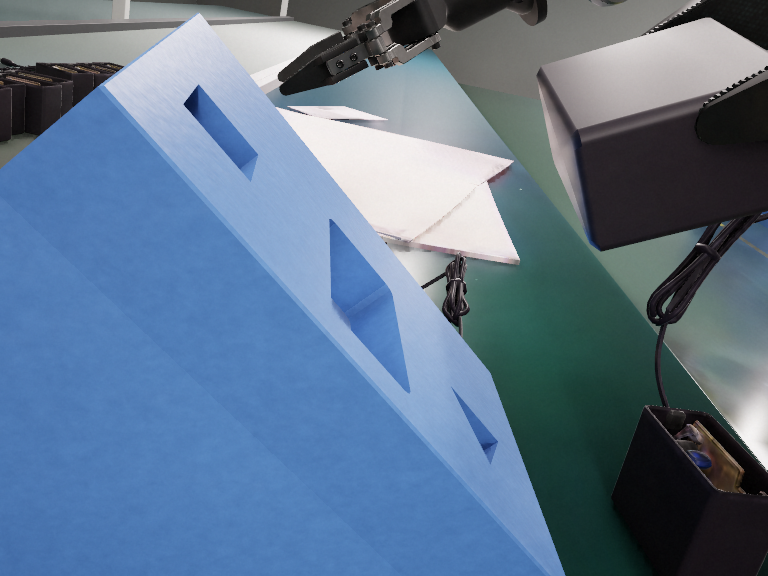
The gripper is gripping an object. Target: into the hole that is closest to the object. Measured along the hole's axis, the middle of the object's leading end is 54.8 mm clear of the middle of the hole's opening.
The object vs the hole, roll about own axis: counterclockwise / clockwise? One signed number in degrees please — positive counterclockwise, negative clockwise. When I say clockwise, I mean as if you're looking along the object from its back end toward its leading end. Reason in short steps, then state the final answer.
Across its leading end, its midline runs from [549, 95] to [571, 205]
Matched to the hole, that would run from [549, 95] to [571, 206]
So it's rolled about 1° counterclockwise
Final answer: +1
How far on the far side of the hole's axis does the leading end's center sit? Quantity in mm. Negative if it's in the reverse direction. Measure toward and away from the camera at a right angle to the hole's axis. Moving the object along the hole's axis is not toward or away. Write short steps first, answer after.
Leading end at [561, 152], hole at [366, 297]
Gap along the axis ≈ 54.8 mm
Pushed straight in, it lands at [359, 292]
Its miss has a component of 2.4 px to the near side
Scale that way ≈ 1.02 px/mm
Offset = 2.4 / 1.02 = 2.4 mm
Final answer: -2.4
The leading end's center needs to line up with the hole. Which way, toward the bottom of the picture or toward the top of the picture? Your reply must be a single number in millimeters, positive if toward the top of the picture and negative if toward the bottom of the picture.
-2.0
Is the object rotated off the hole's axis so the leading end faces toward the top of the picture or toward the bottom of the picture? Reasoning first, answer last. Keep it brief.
Leading end at [561, 152]
20 mm back along its center line: [655, 127]
If it were straight, that would be at [642, 96]
The difference has a component of 32.8 px toward the bottom of the picture
At about 4.72 px/mm, that's 32.8 / 4.72 = 6.9 mm
Its back end leans asin(6.9 / 20) = 20° that way, so its leading end points toward the top of the picture
Final answer: Up
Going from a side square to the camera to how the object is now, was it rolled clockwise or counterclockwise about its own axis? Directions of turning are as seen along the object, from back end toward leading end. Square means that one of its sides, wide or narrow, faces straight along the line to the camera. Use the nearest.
Counterclockwise
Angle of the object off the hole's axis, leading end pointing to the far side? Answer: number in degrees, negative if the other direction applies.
-1
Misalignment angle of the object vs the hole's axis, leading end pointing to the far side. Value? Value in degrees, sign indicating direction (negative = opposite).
-1
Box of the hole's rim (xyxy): [329, 215, 411, 398]
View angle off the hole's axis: 76°
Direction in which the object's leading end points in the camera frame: [-0.95, 0.24, 0.18]
